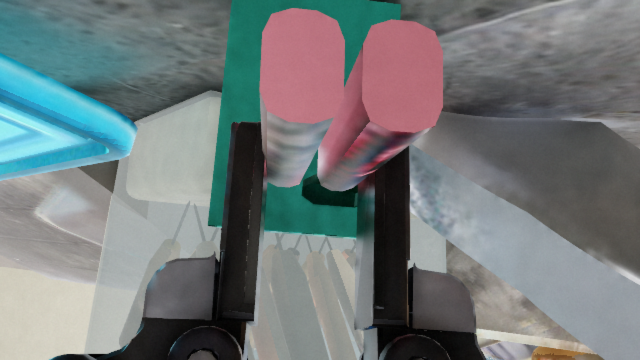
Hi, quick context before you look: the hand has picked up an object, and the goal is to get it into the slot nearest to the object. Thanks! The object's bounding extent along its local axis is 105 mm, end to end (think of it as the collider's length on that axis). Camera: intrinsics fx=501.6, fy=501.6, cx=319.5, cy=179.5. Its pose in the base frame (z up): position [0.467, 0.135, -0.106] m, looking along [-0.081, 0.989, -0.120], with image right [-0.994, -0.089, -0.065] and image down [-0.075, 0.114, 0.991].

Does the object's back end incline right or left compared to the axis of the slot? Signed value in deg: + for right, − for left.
0.5
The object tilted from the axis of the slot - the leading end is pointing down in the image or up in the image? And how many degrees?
Down, 0.7°
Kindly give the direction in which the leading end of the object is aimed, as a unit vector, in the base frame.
[0.01, 1.00, 0.01]
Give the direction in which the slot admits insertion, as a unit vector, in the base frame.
[0.00, 1.00, 0.00]
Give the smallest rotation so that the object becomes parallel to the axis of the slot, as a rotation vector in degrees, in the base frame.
[-1, 0, 0]
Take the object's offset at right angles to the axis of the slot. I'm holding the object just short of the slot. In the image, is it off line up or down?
up
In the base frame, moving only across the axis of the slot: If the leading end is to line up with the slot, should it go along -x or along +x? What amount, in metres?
-x, 0.0105 m
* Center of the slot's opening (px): (336, 190)
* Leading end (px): (304, 178)
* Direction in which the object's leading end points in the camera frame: [-0.10, 0.13, 0.99]
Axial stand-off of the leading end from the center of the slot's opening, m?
Can't tell exactly from nearly end-on: about 0.0000 to 0.0090 m. A side view would help.
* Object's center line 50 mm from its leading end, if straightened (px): (317, 151)
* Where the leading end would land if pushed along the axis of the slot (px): (304, 178)
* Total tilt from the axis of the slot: 0.9°
